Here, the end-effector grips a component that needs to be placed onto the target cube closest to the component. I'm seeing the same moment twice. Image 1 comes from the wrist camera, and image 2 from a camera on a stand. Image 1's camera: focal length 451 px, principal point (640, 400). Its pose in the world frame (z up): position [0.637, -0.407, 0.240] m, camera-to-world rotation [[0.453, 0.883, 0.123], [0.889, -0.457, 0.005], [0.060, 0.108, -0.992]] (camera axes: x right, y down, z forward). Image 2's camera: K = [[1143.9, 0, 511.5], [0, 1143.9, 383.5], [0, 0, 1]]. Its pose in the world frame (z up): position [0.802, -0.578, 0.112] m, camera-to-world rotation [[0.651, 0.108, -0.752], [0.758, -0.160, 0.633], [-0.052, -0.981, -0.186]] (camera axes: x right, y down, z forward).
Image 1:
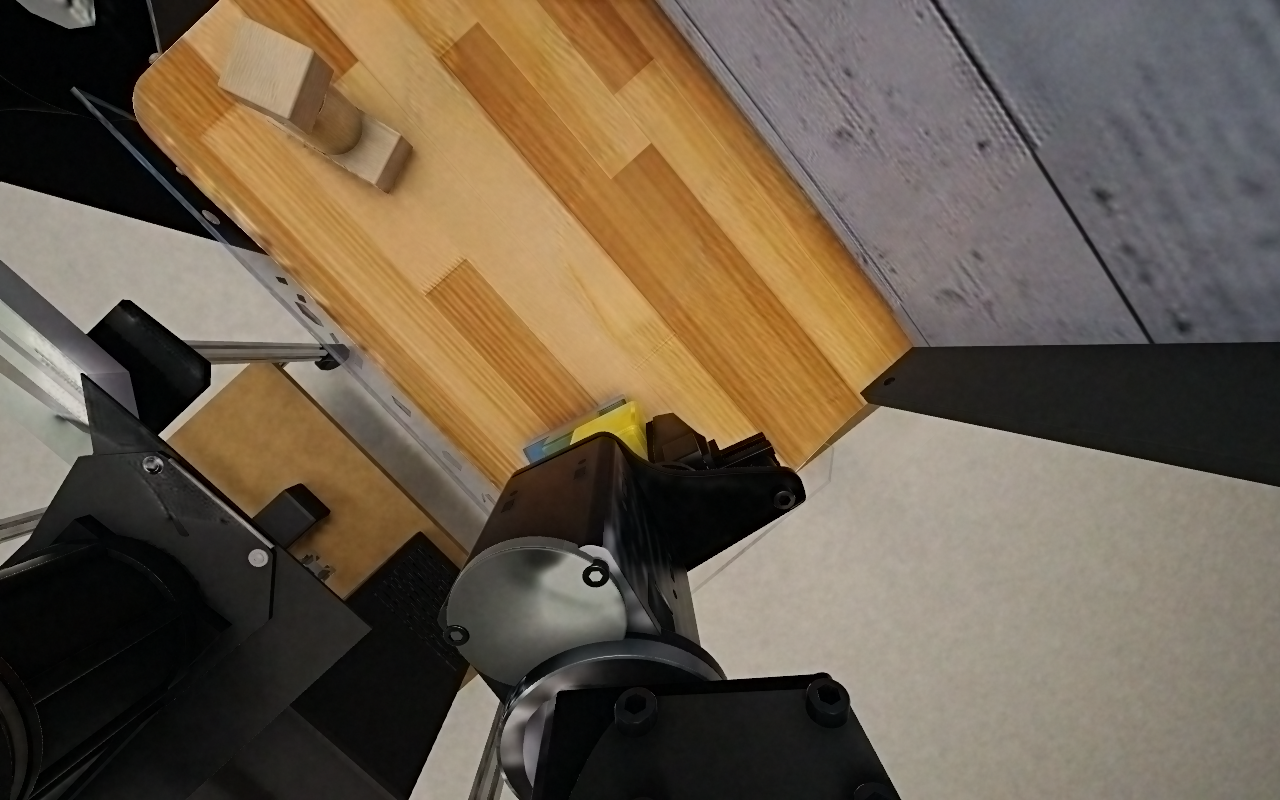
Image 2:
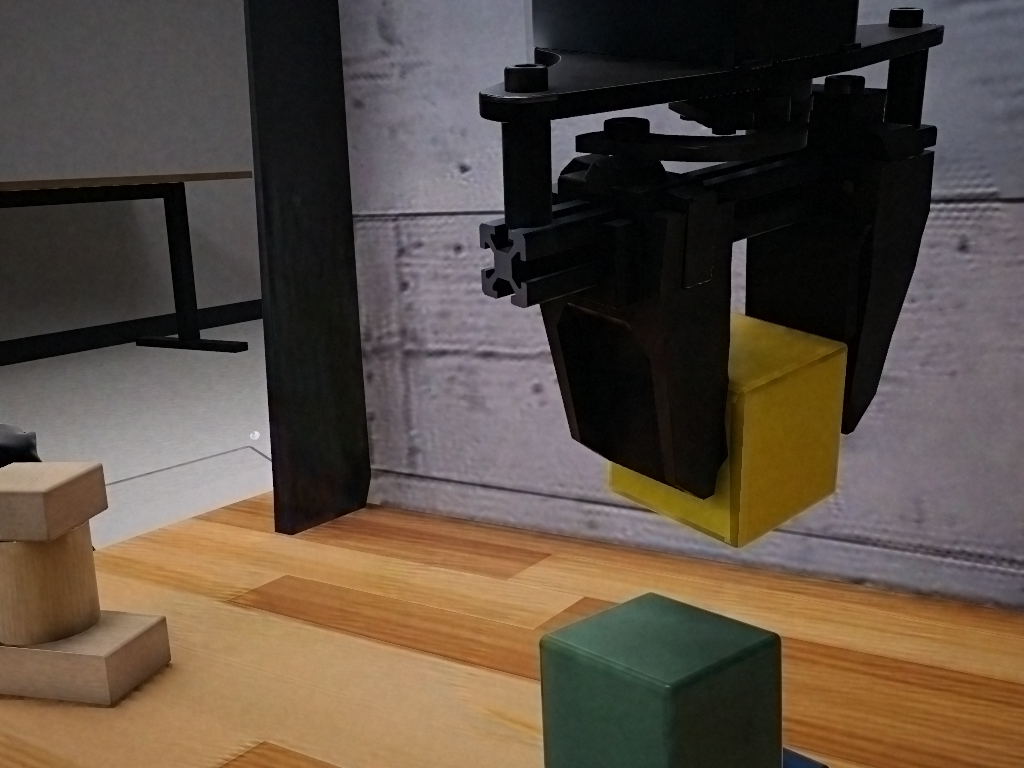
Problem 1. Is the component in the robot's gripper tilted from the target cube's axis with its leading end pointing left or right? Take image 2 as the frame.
Left
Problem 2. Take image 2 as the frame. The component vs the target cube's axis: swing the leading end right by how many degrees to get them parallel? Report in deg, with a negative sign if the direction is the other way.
3
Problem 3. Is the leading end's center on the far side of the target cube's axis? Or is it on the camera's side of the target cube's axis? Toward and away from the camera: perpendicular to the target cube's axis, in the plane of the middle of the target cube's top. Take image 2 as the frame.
Far side
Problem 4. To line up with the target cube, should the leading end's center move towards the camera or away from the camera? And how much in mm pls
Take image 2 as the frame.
Towards, 17.9 mm
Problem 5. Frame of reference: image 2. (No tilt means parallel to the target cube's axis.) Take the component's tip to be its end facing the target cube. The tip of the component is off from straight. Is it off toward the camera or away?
away
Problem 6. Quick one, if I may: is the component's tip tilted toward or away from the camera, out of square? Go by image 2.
Away
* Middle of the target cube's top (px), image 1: (583, 462)
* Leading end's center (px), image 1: (620, 444)
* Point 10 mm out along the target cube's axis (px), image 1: (581, 467)
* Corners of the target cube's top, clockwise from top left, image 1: (539, 448), (595, 419), (625, 476), (570, 504)
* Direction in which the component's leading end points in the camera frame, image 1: [-0.02, -0.31, 0.95]
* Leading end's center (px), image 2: (720, 493)
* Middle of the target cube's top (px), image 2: (658, 633)
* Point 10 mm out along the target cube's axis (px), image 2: (657, 577)
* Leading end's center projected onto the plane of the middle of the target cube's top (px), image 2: (722, 594)
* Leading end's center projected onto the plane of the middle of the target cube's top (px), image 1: (620, 435)
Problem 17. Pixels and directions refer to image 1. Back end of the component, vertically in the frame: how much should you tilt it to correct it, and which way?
12°, up
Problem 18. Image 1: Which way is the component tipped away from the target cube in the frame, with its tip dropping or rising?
rising
